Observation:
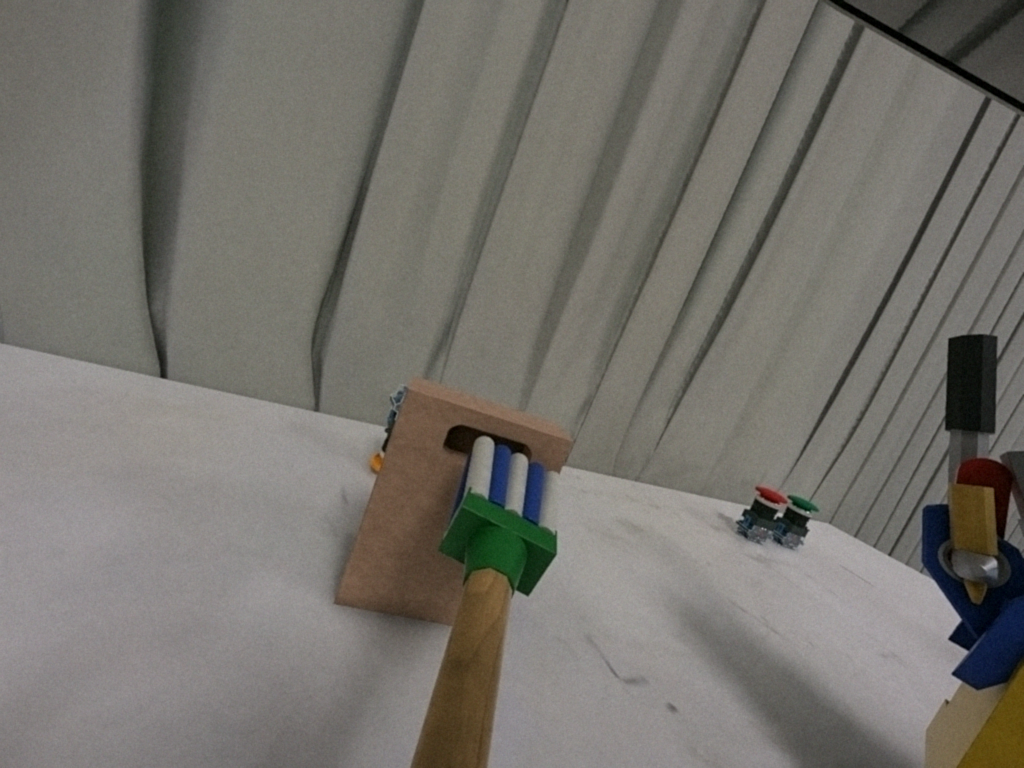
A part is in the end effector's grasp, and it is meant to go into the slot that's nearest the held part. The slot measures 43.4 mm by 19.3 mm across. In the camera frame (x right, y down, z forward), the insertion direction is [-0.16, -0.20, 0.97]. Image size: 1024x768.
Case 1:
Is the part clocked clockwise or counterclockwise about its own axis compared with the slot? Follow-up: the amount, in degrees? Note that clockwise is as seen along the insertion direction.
6° clockwise
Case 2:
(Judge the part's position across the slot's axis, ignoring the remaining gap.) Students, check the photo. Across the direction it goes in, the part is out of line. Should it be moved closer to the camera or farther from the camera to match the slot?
Closer
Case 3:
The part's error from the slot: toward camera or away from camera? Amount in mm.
Away from camera, 3.2 mm.
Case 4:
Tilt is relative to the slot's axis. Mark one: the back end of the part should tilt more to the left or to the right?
right
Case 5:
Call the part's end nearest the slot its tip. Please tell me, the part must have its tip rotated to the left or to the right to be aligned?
To the left.
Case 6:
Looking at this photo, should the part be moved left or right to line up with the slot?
It should be moved left.
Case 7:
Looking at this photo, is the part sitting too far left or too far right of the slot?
It's sitting too far right.
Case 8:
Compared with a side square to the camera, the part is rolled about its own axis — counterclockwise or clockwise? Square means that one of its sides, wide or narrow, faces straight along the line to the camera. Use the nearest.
Clockwise
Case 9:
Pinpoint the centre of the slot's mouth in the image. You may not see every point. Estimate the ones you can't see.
(487, 452)
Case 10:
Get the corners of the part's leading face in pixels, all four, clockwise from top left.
(479, 431), (565, 476), (548, 503), (464, 460)
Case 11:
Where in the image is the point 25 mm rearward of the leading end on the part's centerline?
(507, 500)
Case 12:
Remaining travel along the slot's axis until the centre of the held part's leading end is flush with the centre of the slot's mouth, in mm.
19.5 mm
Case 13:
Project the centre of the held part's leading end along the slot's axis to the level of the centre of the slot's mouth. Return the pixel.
(507, 451)
